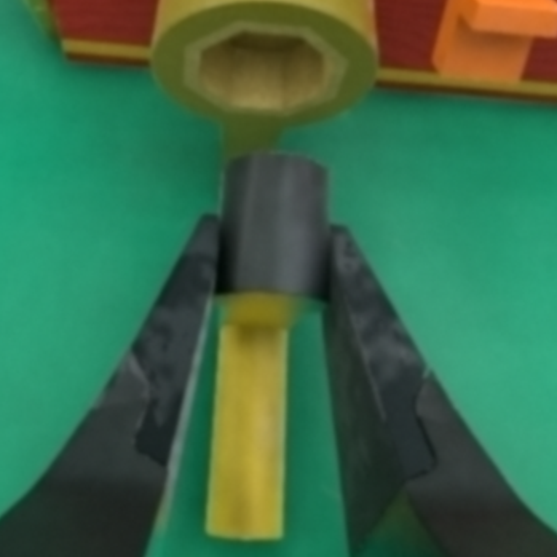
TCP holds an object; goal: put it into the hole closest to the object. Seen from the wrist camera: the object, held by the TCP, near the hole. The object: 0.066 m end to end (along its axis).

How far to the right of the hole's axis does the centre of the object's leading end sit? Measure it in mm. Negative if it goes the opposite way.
2.9
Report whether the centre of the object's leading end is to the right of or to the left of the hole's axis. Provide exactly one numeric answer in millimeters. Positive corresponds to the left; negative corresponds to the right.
-2.9
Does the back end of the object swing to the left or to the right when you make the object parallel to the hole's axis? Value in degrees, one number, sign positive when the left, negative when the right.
-0.7
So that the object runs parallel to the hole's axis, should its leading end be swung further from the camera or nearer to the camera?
further
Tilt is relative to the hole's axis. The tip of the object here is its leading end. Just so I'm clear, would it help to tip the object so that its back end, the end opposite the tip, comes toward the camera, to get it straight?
Yes
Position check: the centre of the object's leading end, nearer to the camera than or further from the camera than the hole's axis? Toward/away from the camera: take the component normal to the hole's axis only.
further
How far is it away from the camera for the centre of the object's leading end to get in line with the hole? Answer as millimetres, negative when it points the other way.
-14.4
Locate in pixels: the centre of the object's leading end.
[274, 171]
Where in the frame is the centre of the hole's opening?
[263, 73]
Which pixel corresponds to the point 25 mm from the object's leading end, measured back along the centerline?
[270, 293]
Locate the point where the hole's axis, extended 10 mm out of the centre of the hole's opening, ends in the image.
[262, 114]
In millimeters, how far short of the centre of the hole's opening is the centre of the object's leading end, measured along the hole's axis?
15.3 mm
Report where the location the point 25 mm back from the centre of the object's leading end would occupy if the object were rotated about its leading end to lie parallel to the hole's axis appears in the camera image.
[272, 290]
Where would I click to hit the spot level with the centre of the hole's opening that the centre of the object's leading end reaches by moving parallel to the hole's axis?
[276, 109]
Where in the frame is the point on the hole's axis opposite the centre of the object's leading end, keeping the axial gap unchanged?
[261, 138]
